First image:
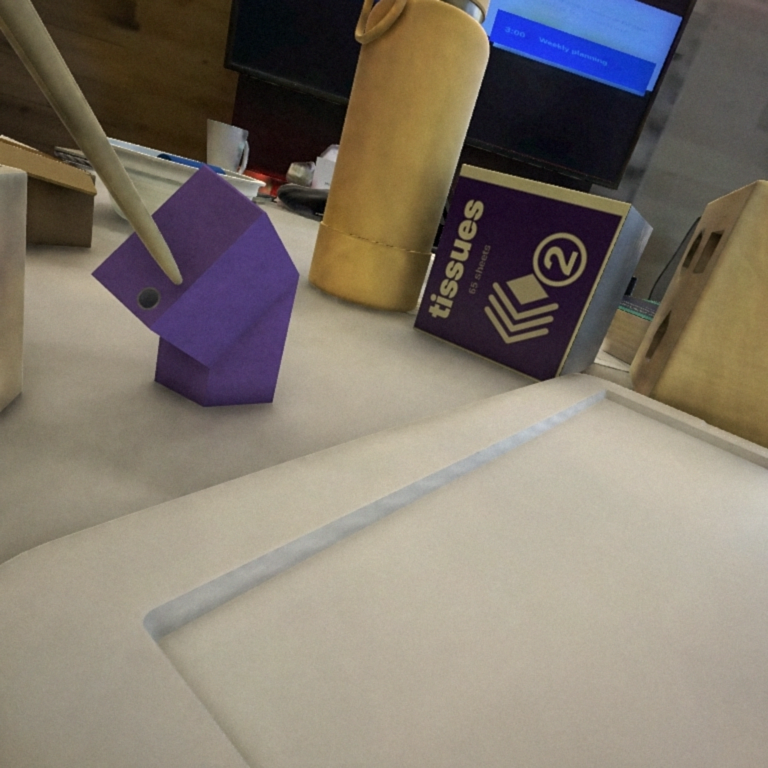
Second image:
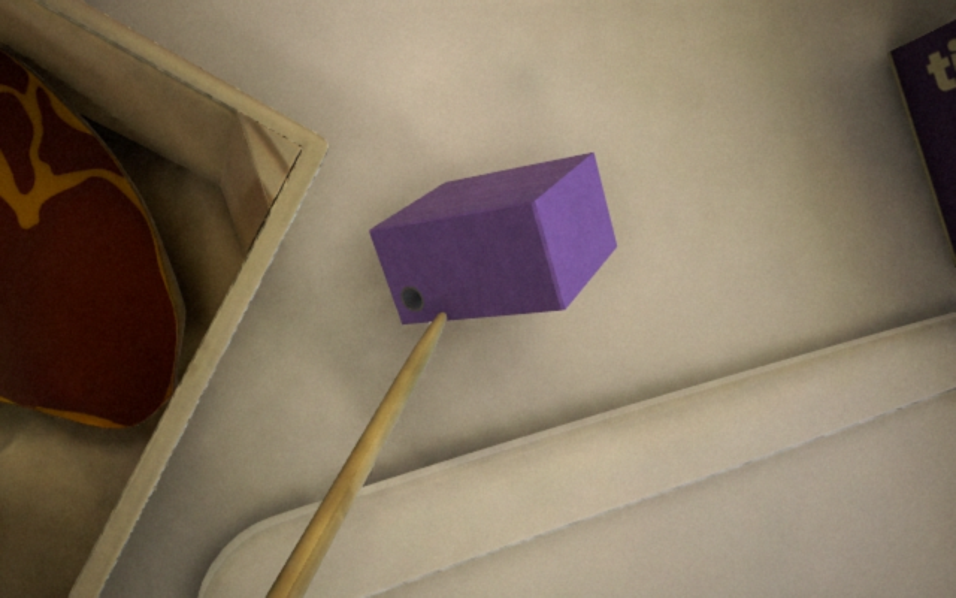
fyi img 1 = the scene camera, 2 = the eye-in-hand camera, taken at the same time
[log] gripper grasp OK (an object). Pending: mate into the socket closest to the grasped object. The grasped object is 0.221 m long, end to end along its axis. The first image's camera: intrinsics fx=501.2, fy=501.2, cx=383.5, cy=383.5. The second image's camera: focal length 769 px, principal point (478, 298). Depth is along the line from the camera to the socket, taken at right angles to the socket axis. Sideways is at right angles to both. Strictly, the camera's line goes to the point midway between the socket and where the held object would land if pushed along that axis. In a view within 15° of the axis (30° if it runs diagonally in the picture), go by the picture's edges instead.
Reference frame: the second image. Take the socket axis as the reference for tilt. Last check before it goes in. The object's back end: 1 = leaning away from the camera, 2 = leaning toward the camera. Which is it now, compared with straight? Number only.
2

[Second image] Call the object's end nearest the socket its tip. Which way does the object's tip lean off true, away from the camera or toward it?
Away

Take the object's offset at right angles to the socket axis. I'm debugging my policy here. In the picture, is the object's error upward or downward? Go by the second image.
Downward

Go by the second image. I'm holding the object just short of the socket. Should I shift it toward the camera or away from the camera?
I should shift it away from the camera.

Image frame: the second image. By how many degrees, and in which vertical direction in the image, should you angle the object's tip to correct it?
11° down
